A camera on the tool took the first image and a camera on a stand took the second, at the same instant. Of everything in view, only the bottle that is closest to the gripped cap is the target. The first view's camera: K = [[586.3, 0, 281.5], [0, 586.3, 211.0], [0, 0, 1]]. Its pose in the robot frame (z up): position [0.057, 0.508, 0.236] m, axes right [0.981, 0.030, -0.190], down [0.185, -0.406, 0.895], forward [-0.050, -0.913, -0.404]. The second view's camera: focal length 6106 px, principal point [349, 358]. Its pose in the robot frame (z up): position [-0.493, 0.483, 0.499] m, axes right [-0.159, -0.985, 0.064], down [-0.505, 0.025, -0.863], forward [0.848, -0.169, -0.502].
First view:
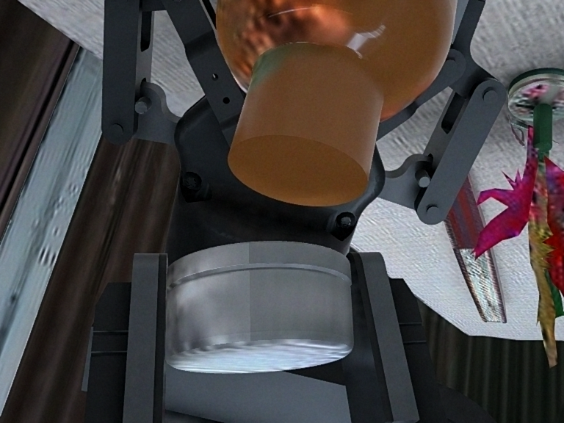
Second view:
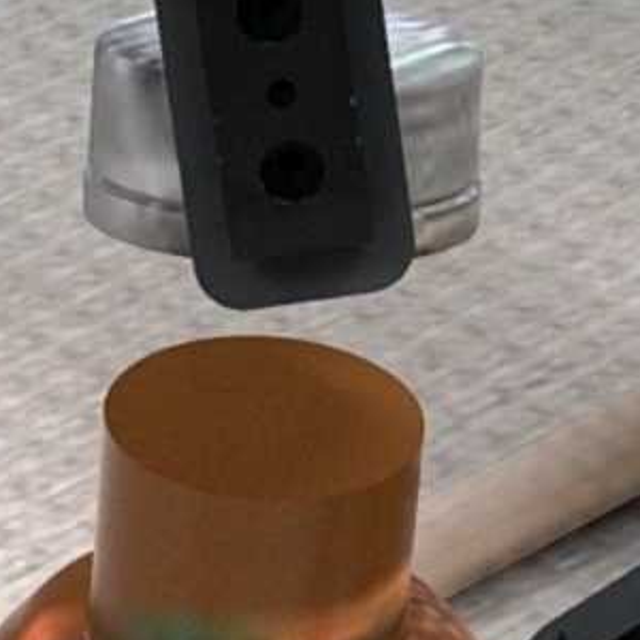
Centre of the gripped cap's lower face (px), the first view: [258, 272]
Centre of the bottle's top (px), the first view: [297, 174]
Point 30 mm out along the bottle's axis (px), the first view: [272, 293]
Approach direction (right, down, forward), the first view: [0.19, -0.89, 0.40]
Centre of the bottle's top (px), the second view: [264, 416]
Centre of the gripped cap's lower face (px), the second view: [281, 218]
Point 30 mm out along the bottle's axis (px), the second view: [280, 166]
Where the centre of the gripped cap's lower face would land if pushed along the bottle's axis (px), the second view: [266, 436]
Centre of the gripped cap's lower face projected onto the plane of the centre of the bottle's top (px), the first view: [280, 170]

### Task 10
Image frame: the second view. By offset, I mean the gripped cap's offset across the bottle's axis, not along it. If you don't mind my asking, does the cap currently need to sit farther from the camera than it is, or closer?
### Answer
farther

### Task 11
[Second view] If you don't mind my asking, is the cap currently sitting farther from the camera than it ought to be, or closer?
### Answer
closer

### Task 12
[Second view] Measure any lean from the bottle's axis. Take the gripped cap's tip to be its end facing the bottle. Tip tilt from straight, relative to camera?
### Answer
15° toward the camera.

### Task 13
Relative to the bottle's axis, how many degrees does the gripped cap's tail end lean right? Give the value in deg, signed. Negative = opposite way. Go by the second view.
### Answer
-2

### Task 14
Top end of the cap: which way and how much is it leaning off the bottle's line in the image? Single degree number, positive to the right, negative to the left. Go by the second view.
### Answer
-2°
